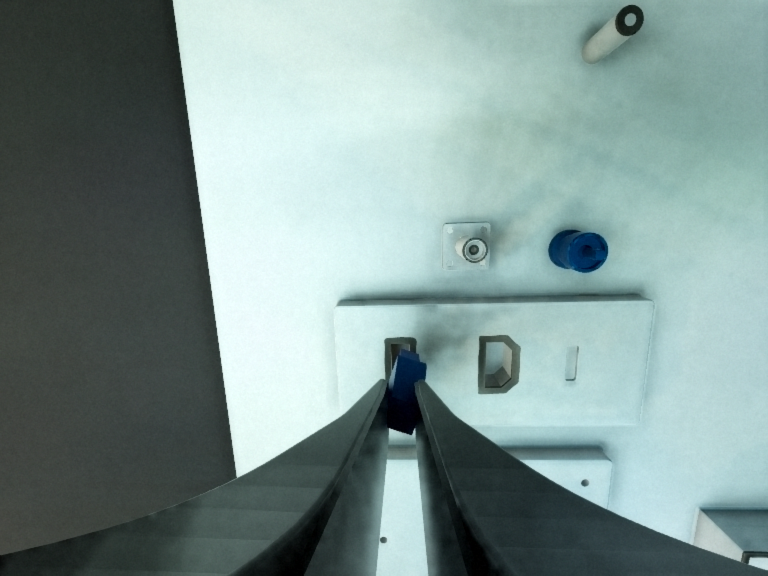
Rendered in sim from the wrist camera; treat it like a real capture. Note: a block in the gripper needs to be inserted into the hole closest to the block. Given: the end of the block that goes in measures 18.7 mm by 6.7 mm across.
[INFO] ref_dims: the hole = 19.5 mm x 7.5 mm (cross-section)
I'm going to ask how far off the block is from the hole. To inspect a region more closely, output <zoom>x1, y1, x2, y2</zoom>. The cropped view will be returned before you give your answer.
<zoom>340, 290, 490, 440</zoom>
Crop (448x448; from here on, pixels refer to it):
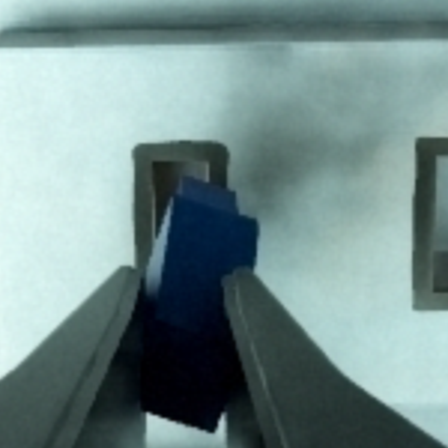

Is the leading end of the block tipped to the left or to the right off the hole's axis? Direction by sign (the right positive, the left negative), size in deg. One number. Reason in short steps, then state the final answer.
Leading end at [185, 251]
20 mm back along its center line: [184, 344]
If it were straight, that would be at [187, 340]
The difference has a component of 2.9 px to the left
At about 10.0 px/mm, that's 2.9 / 10.0 = 0.3 mm
Its back end leans asin(0.3 / 20) = 1° that way, so its leading end points to the right
Answer: +1

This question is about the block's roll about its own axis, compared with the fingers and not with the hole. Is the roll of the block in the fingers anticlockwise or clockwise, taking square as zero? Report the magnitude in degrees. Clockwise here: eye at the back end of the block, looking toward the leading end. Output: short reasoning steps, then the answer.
Across its leading end, its midline runs from [159, 243] to [212, 259]
Square in the fingers, that would run from [157, 251] to [213, 251]
So it's rolled about 19° clockwise
Answer: Clockwise, 19°

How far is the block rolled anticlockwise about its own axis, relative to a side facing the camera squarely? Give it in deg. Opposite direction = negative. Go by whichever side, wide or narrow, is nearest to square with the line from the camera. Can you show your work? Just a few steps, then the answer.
Across its leading end, its midline runs from [159, 243] to [212, 259]
Square to the camera, that would run from [157, 250] to [213, 251]
So it's rolled about 17° clockwise
Answer: -17

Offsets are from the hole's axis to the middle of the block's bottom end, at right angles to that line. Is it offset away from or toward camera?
Toward

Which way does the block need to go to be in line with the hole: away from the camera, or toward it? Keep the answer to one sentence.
It needs to go away from the camera.

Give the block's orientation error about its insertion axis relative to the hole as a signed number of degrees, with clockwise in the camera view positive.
19°

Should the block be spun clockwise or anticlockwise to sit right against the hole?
anticlockwise
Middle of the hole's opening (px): [181, 231]
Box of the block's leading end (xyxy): [136, 173, 236, 326]
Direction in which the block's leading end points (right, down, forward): [0.06, -0.22, 0.97]
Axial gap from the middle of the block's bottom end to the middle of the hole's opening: 9.5 mm
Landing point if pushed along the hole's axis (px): [185, 218]
